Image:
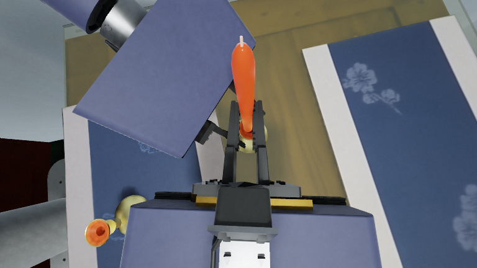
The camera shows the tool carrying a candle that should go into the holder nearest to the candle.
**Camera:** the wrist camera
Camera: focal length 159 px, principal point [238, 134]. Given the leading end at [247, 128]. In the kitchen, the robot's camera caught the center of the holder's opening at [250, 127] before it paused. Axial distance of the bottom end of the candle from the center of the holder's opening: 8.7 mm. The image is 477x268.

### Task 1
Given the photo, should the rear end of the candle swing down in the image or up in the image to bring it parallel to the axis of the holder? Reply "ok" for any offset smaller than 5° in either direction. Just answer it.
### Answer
ok
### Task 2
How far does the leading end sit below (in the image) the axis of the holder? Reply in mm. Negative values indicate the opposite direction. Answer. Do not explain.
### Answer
1.9
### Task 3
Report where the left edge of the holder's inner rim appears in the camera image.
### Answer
[239, 128]
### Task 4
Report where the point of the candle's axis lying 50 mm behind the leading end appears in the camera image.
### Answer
[247, 119]
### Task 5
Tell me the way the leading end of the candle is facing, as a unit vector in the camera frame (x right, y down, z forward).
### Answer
[0.07, 0.14, 0.99]
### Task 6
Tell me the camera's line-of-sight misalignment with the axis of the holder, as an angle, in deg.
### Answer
11°
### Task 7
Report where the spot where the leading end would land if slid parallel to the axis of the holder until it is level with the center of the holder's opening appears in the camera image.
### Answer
[247, 129]
